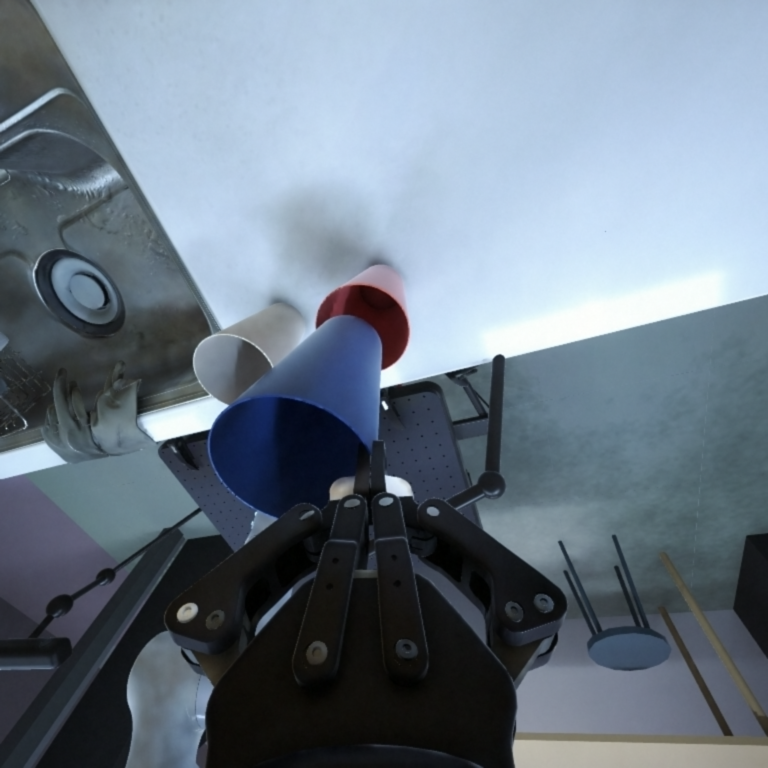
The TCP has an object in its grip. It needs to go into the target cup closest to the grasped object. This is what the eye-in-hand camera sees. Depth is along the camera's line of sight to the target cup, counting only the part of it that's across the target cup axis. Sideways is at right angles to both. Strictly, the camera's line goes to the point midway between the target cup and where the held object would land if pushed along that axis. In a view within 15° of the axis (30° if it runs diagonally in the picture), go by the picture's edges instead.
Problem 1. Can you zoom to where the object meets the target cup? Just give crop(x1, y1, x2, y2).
crop(200, 200, 520, 520)
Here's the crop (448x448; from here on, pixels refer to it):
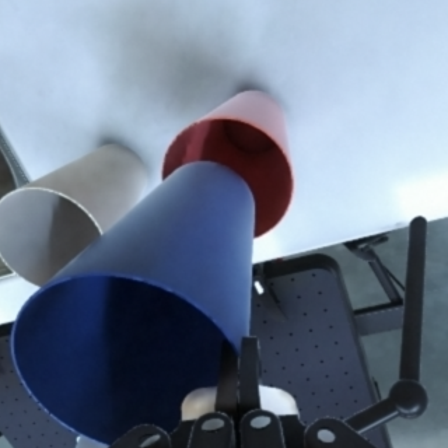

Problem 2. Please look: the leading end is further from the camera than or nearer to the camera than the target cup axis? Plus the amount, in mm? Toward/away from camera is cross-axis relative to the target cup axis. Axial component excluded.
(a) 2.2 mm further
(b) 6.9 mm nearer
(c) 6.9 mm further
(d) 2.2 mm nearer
c

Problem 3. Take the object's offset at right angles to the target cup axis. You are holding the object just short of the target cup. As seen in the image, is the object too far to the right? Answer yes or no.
No
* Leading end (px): [208, 204]
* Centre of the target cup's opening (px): [227, 183]
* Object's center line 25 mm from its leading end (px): [200, 222]
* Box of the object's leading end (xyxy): [163, 160, 254, 244]
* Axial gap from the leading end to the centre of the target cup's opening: 26.1 mm
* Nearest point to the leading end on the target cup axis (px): [220, 199]
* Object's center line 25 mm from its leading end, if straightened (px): [200, 221]
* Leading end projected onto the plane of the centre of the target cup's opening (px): [216, 189]
